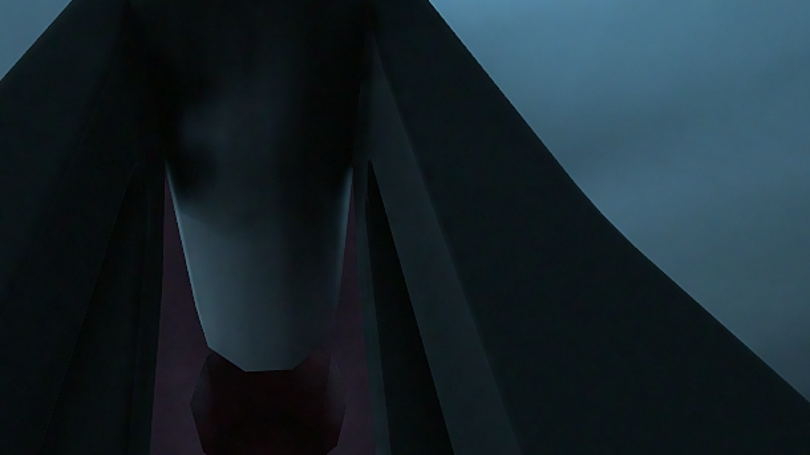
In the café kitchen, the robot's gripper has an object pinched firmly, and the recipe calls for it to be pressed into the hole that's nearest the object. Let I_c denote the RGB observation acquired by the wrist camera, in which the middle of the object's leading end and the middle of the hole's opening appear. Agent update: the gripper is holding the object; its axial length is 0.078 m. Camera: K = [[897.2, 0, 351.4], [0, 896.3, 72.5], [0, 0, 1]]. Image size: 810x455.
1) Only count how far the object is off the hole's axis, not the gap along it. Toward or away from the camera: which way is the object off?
Away from the camera
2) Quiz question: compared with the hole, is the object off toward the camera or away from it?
Away from it
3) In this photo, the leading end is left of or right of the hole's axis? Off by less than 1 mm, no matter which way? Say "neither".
neither
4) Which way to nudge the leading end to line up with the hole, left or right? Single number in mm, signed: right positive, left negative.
+0.3
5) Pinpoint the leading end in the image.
[267, 303]
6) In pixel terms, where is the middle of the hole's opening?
[270, 400]
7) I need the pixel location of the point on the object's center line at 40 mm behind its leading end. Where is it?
[261, 95]
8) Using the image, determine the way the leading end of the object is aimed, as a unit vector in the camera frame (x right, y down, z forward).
[-0.06, 0.60, 0.80]
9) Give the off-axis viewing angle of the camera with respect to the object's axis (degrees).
23 degrees
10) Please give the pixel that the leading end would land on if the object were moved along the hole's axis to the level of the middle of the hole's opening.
[267, 375]
